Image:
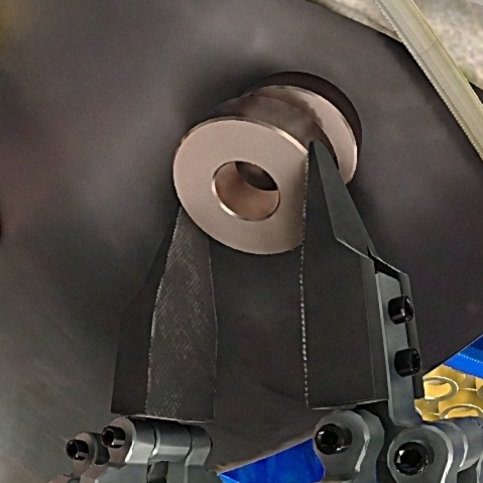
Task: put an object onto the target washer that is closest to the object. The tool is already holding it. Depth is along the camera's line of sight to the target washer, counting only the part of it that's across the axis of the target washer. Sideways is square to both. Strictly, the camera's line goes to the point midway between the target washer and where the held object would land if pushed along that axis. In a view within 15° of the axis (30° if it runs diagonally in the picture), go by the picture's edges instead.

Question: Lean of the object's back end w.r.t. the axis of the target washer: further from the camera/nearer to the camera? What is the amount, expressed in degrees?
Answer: further, 3°
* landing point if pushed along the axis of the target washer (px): [274, 147]
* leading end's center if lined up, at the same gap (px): [274, 170]
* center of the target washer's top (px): [285, 153]
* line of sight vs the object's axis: 36°

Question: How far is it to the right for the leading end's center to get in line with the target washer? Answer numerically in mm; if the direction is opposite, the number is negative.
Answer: 3.2

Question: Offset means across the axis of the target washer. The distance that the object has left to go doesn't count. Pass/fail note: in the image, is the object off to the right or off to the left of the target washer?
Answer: Off to the left
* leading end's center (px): [264, 164]
